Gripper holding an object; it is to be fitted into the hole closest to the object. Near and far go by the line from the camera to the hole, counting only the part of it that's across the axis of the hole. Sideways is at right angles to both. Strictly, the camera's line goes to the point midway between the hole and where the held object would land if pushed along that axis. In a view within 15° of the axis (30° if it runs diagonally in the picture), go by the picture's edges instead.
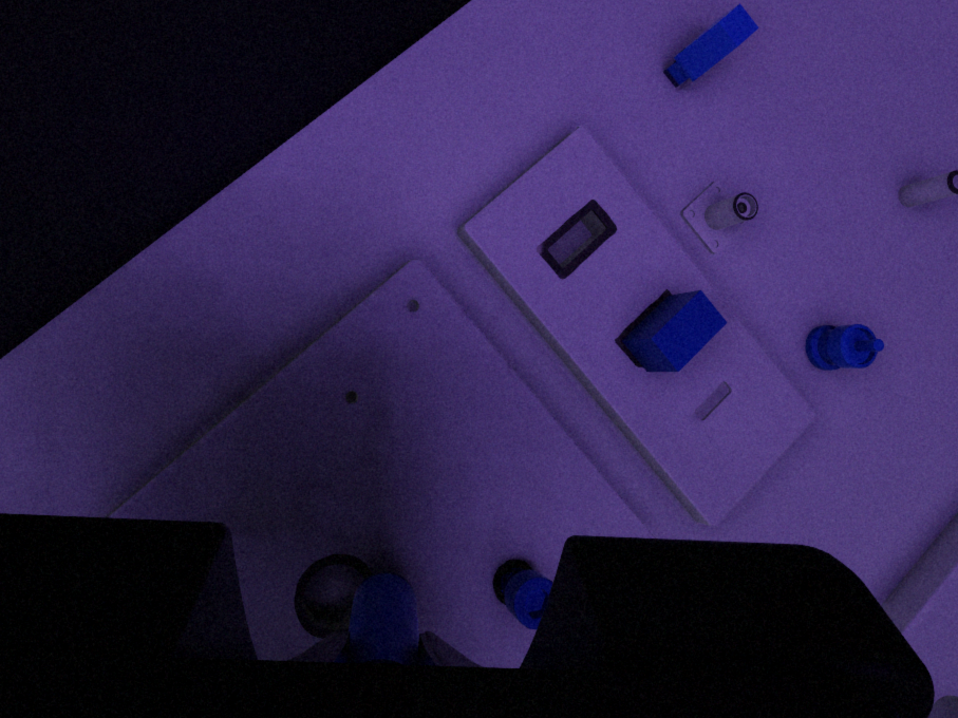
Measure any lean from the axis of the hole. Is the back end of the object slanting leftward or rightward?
It slants leftward.
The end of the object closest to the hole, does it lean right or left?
It leans right.
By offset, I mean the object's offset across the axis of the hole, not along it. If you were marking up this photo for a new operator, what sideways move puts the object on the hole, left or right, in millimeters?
Left, 11 mm
